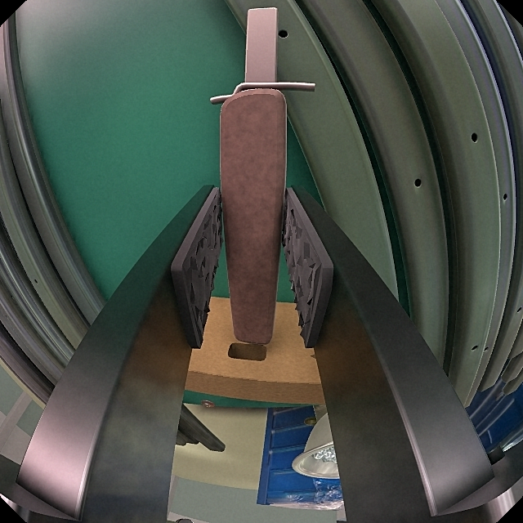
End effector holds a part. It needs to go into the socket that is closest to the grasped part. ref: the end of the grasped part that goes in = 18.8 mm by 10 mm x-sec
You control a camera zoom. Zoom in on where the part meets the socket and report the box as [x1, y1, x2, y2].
[190, 200, 360, 370]
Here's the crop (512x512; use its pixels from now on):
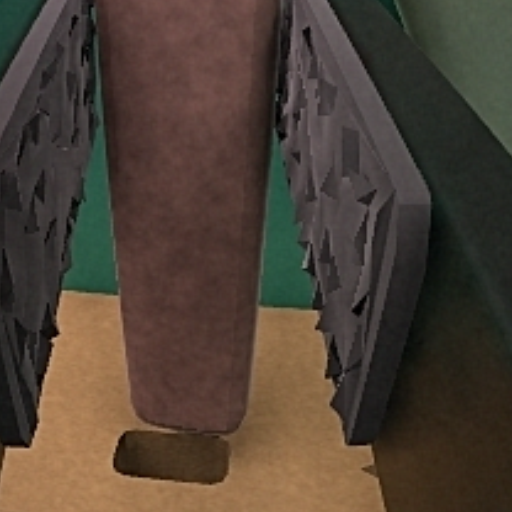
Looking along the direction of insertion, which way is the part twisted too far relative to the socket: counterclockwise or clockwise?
clockwise
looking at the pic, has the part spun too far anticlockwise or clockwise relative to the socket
clockwise
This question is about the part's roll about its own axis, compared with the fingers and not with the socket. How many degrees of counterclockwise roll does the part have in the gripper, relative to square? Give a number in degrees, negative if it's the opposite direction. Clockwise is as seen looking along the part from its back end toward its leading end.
-12
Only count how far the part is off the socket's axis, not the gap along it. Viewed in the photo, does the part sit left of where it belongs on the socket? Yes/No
No
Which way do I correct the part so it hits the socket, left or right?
left
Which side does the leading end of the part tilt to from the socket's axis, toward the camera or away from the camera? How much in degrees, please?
2° toward
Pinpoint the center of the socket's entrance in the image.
(171, 456)
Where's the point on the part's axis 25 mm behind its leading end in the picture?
(191, 290)
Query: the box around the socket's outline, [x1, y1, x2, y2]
[112, 429, 231, 484]
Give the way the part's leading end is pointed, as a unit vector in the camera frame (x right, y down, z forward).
[-0.02, 0.89, 0.46]
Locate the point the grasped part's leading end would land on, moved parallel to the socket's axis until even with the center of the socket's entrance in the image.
(192, 454)
